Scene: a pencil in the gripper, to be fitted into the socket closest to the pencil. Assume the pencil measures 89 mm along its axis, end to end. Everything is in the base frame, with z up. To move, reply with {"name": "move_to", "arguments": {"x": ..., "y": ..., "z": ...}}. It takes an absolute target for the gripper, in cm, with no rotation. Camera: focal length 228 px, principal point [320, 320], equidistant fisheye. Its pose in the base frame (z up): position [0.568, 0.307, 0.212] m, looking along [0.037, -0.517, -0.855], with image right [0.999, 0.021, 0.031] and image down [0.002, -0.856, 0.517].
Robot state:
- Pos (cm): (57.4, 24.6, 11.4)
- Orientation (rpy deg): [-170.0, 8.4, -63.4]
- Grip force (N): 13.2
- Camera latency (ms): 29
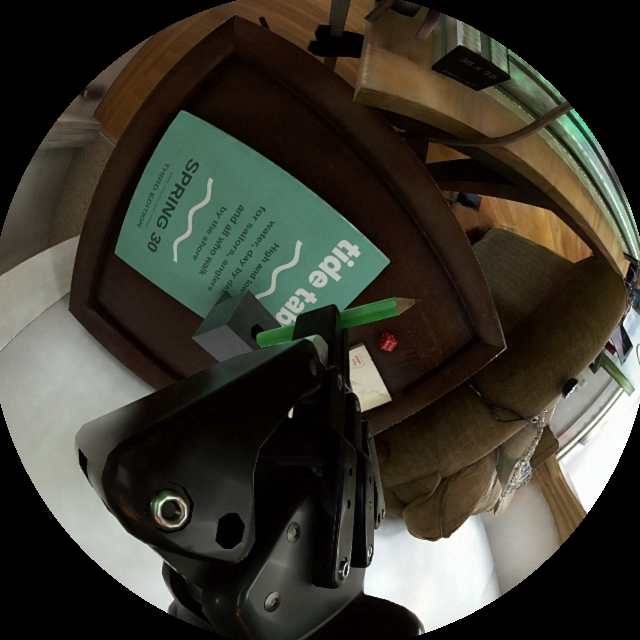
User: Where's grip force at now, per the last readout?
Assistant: 13.2 N
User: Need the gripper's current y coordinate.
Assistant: 24.6
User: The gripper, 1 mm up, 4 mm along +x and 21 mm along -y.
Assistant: {"name": "move_to", "arguments": {"x": 57.8, "y": 22.5, "z": 11.5}}
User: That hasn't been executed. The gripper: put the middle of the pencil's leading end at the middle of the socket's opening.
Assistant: {"name": "move_to", "arguments": {"x": 56.9, "y": 24.1, "z": 10.0}}
